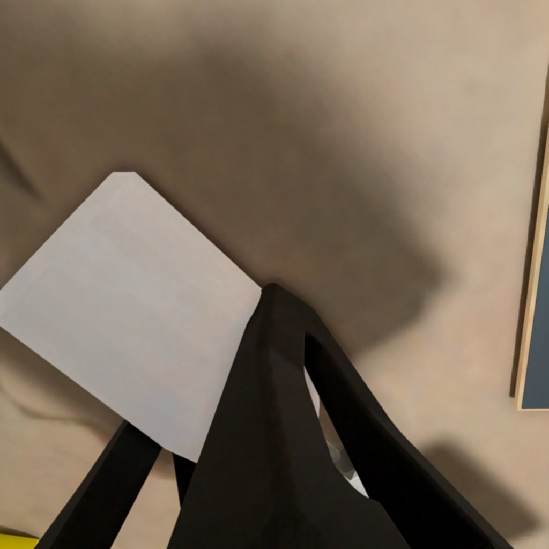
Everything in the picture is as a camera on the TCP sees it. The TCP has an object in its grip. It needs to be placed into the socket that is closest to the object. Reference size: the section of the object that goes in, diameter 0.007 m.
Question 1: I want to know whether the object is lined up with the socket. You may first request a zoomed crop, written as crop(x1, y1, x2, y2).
crop(270, 410, 380, 520)
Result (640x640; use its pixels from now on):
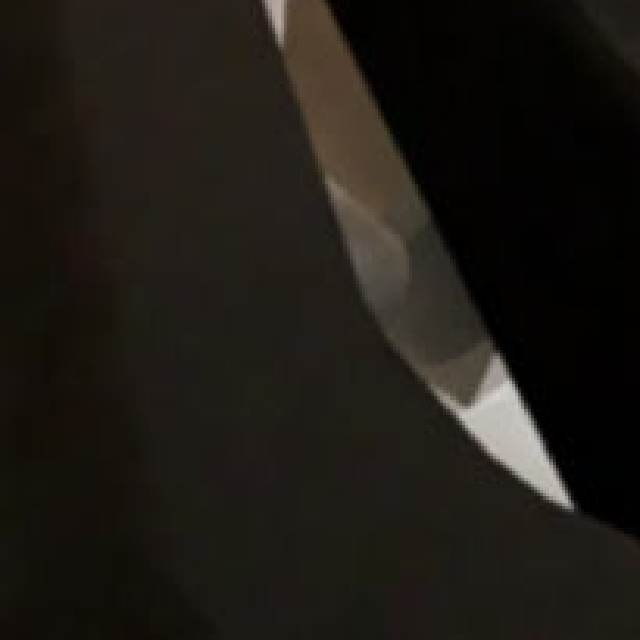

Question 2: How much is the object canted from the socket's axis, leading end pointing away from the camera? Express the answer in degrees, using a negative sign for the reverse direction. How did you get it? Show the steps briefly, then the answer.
If it were straight, the object would be seen about 56° from end-on
It's seen about 56° from end-on
Its tail end leans 56 - 56 = 0°
=> 0

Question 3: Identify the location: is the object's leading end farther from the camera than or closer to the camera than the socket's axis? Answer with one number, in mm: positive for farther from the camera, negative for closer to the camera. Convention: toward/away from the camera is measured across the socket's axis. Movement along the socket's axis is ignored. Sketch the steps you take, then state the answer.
Leading end at (344, 305), socket at (459, 273)
Gap along the axis ≈ 0.5 mm
Pushed straight in, it lands at (352, 312)
Its miss has a component of 61.5 px farther from the camera
Scale that way ≈ 14.23 px/mm
Offset = 61.5 / 14.23 = 4.3 mm
=> 4.3

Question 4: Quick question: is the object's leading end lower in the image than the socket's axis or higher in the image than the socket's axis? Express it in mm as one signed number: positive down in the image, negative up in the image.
4.0

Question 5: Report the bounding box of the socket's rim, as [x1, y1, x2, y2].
[381, 183, 540, 367]

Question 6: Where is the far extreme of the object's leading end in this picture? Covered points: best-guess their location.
(308, 272)

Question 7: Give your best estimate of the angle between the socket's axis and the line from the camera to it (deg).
55 degrees

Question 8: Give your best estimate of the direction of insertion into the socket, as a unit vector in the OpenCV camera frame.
[0.69, 0.66, 0.30]

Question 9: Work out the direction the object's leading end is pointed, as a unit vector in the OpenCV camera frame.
[0.69, 0.65, 0.30]
